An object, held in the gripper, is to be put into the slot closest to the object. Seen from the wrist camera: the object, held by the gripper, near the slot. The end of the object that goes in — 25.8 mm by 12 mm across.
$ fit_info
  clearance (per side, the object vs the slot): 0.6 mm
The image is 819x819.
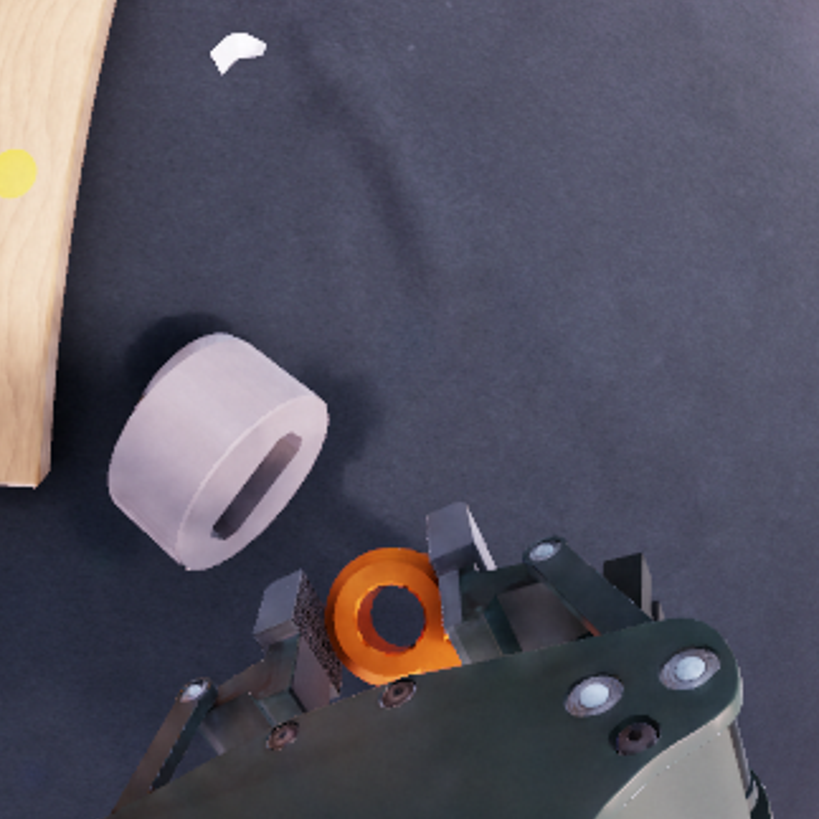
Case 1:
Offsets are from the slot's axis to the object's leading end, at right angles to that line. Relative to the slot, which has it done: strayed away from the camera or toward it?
toward

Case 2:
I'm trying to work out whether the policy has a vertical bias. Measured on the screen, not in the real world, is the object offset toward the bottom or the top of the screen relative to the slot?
Bottom

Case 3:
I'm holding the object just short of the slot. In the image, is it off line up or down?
down

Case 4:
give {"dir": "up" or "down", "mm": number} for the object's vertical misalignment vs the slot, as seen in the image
{"dir": "down", "mm": 2.2}
